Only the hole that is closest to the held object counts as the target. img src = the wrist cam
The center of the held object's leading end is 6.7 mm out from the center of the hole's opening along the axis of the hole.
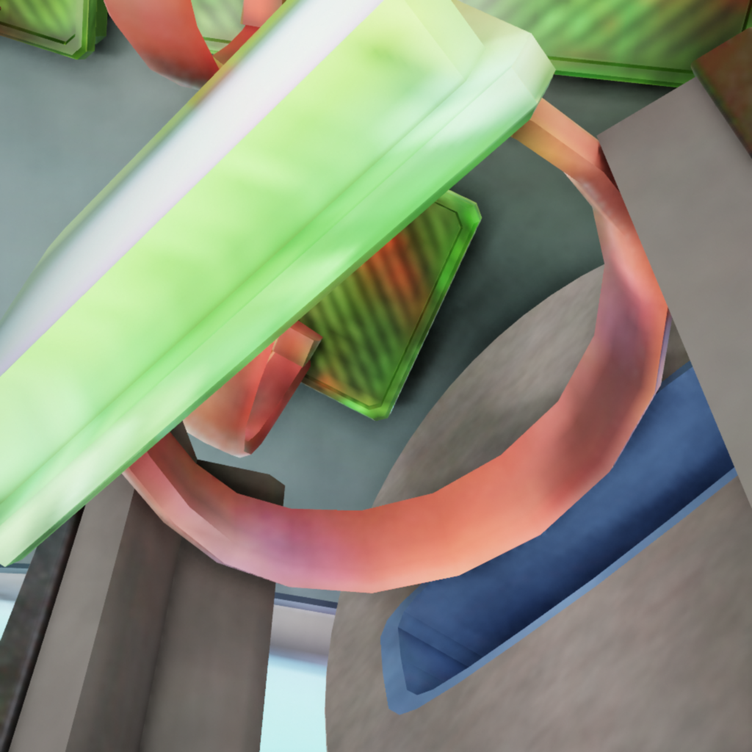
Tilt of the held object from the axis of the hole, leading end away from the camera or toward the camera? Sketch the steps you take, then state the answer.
If it were straight, the held object would be seen about 52° from end-on
It's seen about 48° from end-on
Its rear end leans 52 - 48 = 4° toward the camera, so its leading end points away from the camera
Final answer: away

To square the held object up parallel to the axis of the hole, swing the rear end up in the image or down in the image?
down

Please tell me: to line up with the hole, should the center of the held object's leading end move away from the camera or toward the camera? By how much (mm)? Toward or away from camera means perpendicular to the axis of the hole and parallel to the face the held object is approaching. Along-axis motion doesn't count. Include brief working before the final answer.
Leading end at (530, 499), hole at (569, 524)
Gap along the axis ≈ 6.7 mm
Pushed straight in, it lands at (571, 529)
Its miss has a component of 4.6 px toward the camera
Scale that way ≈ 6.58 px/mm
Offset = 4.6 / 6.58 = 0.7 mm
Final answer: 0.7 mm away
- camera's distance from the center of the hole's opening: 8.4 cm
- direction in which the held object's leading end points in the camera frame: [0.65, 0.60, 0.46]
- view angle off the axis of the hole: 48°
